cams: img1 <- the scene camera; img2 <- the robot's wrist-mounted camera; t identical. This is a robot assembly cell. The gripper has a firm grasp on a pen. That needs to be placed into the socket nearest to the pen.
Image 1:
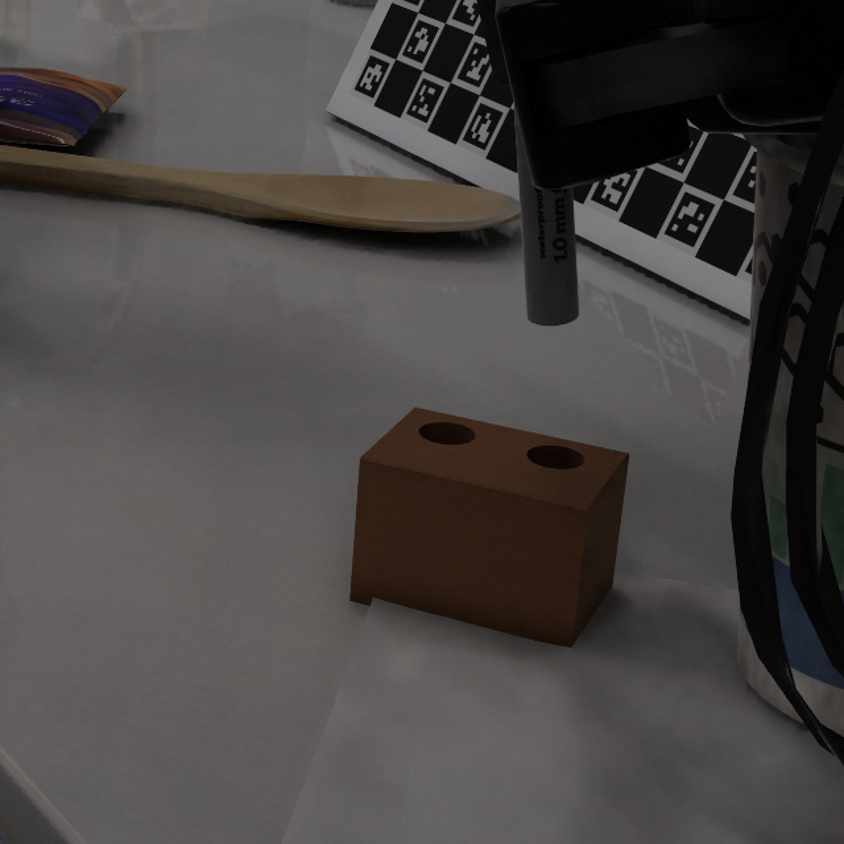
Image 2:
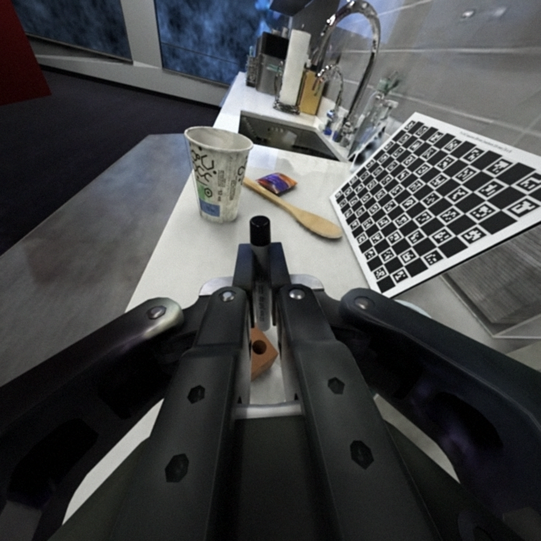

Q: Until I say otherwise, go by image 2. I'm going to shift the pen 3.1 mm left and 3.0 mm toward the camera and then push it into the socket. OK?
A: Not yet. That move goes the wrong way. Tilt the pen's top 10° right and 4° away from the camera, pivoting on its lower end. Move the pen 3.1 mm right and 3.0 mm toward the camera. Then slide it straight in.
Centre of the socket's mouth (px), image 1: (555, 457)
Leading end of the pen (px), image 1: (553, 314)
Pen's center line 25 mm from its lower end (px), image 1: (546, 203)
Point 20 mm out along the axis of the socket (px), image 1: (565, 369)
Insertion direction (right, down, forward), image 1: [-0.08, 0.92, 0.38]
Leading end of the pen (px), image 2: (263, 324)
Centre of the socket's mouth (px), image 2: (259, 347)
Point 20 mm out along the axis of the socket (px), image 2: (263, 336)
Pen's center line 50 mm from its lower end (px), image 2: (262, 280)
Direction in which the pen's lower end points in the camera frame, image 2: [-0.01, 0.69, 0.72]
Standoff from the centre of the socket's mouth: 31.3 mm
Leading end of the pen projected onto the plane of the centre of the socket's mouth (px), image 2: (257, 342)
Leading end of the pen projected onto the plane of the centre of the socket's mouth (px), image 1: (537, 451)
